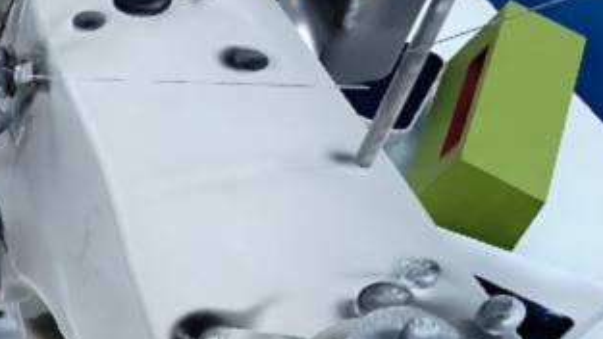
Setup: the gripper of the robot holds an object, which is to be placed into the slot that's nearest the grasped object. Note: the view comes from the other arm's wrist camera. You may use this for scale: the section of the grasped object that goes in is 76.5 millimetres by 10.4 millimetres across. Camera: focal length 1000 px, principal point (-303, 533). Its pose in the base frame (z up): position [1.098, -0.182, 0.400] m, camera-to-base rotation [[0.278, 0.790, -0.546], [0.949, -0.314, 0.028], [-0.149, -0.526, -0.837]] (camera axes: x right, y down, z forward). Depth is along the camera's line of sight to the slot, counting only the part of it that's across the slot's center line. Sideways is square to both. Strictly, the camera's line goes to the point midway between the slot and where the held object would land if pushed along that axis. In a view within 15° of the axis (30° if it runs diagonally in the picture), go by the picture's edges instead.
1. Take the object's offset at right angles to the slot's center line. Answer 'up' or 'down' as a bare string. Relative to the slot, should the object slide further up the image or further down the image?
up
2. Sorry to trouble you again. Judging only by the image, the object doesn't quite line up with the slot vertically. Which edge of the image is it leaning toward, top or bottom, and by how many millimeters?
Bottom, 9.0 mm
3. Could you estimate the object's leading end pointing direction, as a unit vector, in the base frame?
[0.78, 0.60, -0.17]
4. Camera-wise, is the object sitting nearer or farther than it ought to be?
farther
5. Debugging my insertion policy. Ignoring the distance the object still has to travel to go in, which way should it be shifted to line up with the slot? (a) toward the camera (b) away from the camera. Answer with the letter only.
a
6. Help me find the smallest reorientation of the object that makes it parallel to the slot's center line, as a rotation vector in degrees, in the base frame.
[-5, 8, 6]
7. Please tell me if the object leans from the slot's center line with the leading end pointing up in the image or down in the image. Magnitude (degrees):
up, 4°
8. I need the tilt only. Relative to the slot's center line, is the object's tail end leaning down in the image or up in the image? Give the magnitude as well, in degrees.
down, 4°
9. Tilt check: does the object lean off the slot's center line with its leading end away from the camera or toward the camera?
toward
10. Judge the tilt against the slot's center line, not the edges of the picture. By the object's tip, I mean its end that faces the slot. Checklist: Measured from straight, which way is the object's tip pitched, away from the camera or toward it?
The tip is pitched 10° toward the camera.
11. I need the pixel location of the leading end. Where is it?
(424, 104)
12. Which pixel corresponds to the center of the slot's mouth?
(464, 100)
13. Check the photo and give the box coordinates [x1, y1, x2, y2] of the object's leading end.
[398, 62, 450, 148]
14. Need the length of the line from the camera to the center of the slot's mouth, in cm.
65.5 cm
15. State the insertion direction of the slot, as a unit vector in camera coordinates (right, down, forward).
[0.86, 0.50, -0.08]
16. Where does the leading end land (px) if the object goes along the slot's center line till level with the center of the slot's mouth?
(432, 108)
